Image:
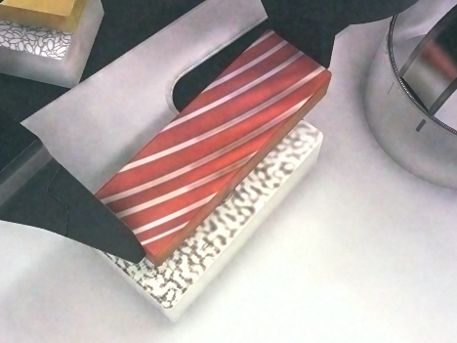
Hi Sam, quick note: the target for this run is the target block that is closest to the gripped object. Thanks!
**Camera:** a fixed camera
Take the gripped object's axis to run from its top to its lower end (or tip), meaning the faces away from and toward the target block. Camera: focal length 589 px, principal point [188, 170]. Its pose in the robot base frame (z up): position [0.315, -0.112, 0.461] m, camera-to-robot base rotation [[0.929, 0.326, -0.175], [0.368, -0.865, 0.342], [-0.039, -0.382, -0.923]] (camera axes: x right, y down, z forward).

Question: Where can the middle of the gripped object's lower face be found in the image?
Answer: [216, 151]
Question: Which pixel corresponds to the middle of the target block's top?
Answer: [203, 180]
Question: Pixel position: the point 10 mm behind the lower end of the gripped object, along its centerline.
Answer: [215, 135]
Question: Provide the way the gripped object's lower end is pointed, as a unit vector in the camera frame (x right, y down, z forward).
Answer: [0.06, 0.41, 0.91]
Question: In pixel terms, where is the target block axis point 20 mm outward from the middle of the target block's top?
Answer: [201, 152]
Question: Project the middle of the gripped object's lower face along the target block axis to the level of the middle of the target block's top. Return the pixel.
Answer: [216, 154]
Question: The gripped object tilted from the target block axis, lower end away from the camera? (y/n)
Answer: No
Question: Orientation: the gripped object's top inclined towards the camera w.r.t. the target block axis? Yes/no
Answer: No
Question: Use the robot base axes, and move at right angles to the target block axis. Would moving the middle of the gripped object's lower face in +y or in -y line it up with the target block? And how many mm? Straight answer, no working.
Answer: -y, 9.1 mm
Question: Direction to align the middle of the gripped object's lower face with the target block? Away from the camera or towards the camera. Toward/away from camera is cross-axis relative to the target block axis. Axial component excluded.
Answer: Towards
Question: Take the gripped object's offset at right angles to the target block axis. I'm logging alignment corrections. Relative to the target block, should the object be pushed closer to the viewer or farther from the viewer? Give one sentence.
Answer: It should be pushed closer to the viewer.
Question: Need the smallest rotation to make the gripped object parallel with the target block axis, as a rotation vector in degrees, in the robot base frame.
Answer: [1, 2, 0]
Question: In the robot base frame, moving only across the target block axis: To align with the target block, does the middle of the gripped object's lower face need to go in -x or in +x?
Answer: -x
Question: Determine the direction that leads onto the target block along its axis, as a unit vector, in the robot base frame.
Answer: [0.00, 0.00, -1.00]
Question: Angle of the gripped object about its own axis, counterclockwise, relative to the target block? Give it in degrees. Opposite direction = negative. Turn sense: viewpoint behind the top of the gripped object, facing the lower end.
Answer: -1.5
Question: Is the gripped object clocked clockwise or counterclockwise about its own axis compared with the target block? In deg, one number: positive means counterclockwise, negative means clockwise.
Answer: -1.5
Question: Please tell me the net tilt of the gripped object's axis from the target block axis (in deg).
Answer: 2.1°
